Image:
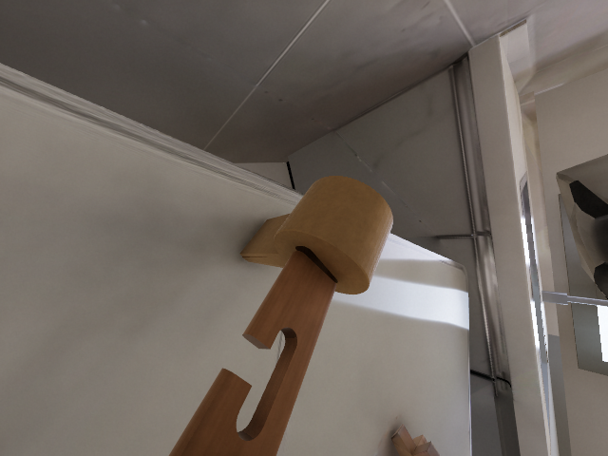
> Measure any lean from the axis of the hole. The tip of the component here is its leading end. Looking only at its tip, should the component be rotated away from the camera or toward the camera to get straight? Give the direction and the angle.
Toward the camera, 13°
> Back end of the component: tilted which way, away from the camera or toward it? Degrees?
Toward the camera, 13°
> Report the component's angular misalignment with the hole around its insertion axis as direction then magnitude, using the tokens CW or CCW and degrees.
CCW 14
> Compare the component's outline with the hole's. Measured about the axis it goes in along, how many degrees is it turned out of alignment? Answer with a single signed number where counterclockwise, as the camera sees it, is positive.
+14 degrees
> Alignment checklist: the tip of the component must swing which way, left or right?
right
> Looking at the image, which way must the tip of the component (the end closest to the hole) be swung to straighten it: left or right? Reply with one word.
right
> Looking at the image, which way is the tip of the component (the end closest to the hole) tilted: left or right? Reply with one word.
left
